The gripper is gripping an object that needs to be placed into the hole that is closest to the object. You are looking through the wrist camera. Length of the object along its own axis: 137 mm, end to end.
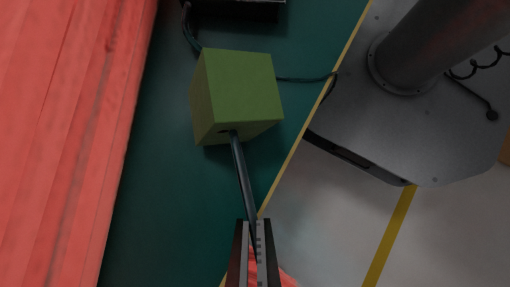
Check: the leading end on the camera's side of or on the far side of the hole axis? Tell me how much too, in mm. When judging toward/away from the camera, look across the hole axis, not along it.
Unclear from this view: somewhere between 5.0 mm to the camera's side and 7.0 mm to the far side. I'd look again from closer, or from another side.
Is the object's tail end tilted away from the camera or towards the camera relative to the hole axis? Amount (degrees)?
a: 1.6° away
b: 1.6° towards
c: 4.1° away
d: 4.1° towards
d
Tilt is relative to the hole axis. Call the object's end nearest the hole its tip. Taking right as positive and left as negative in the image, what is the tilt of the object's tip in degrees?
-2.2°
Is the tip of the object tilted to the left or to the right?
The tip is tilted to the left.
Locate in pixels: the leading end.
[232, 130]
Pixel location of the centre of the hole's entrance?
[222, 131]
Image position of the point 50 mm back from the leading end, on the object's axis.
[250, 210]
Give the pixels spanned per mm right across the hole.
1.6
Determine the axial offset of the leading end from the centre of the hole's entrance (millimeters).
0.6 mm
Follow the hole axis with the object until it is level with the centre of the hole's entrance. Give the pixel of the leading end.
[232, 129]
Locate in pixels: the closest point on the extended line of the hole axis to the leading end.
[223, 132]
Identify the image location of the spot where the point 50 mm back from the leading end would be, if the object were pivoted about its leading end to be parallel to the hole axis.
[247, 210]
